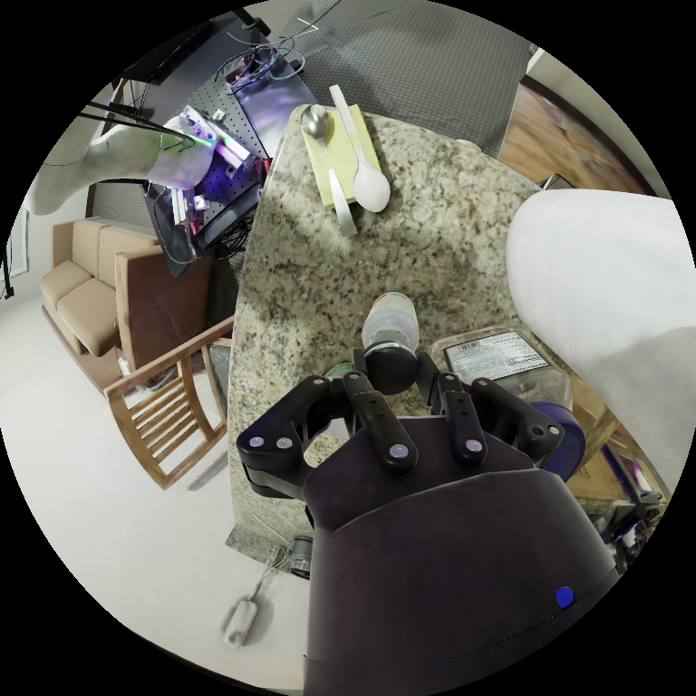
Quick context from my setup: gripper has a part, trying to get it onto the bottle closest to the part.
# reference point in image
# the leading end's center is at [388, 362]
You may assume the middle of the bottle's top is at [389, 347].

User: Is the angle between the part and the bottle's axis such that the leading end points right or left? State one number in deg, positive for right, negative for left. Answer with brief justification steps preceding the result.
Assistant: Leading end at [388, 362]
10 mm back along its center line: [389, 371]
If it were straight, that would be at [387, 368]
The difference has a component of 2.7 px right
At about 1.48 px/mm, that's 2.7 / 1.48 = 1.8 mm
Its tail end leans asin(1.8 / 10) = 10° that way, so its leading end points left
Final answer: -10
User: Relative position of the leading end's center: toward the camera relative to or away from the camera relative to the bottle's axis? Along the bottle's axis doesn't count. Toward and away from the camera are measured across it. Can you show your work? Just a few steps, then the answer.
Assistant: Leading end at [388, 362], bottle at [389, 347]
Gap along the axis ≈ 18.5 mm
Pushed straight on, it lands at [389, 351]
Its miss has a component of 3.3 px away from the camera
Scale that way ≈ 1.18 px/mm
Offset = 3.3 / 1.18 = 2.8 mm
Final answer: Away
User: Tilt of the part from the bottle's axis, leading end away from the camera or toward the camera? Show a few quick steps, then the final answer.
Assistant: Leading end at [388, 362]
10 mm back along its center line: [389, 371]
If it were straight, that would be at [387, 368]
The difference has a component of 2.0 px away from the camera
At about 1.3 px/mm, that's 2.0 / 1.3 = 1.5 mm
Its tail end leans asin(1.5 / 10) = 9° that way, so its leading end points toward the camera
Final answer: Toward
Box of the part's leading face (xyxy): [359, 338, 415, 383]
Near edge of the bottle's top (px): [391, 328]
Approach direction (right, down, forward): [0.20, -0.40, 0.89]
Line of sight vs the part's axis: 38 degrees
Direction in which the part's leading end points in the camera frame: [0.03, -0.55, 0.83]
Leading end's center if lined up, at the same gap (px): [387, 358]
